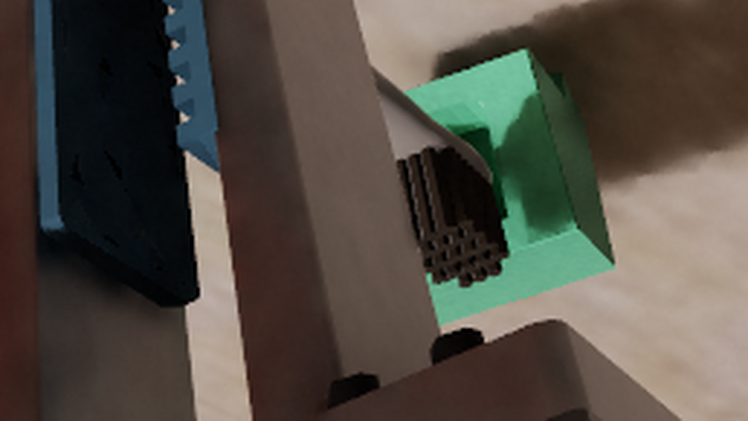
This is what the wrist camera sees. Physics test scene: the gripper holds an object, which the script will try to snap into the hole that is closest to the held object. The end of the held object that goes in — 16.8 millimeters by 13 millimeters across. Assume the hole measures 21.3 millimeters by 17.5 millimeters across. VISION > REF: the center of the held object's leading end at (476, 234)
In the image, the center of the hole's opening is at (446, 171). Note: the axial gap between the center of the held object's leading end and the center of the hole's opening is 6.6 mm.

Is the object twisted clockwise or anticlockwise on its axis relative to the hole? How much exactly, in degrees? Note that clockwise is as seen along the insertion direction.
2° anticlockwise

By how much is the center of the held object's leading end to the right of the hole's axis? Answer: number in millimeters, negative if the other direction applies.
7.0

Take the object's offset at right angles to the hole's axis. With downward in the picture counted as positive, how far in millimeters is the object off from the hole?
+12.3 mm

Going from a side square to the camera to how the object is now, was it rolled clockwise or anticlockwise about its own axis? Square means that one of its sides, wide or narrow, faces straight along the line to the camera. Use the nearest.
clockwise

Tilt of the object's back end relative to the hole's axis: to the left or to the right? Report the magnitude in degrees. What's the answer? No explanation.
7° left

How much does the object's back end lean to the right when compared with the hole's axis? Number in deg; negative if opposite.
-7

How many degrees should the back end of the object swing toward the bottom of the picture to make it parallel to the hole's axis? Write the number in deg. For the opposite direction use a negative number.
8

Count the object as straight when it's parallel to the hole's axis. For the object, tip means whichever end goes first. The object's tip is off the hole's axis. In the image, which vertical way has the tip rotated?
Down

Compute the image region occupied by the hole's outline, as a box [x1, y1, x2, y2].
[384, 94, 512, 251]

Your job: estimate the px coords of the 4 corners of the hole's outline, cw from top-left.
(384, 128), (480, 94), (512, 217), (410, 251)

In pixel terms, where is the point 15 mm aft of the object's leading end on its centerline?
(434, 197)

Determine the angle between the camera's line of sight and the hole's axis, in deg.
24

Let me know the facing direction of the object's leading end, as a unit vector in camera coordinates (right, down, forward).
[0.42, 0.54, 0.73]

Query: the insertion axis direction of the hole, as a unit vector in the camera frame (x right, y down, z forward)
[0.30, 0.44, 0.85]

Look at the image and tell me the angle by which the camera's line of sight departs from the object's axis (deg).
32

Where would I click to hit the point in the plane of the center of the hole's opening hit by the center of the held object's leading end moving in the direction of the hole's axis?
(488, 244)
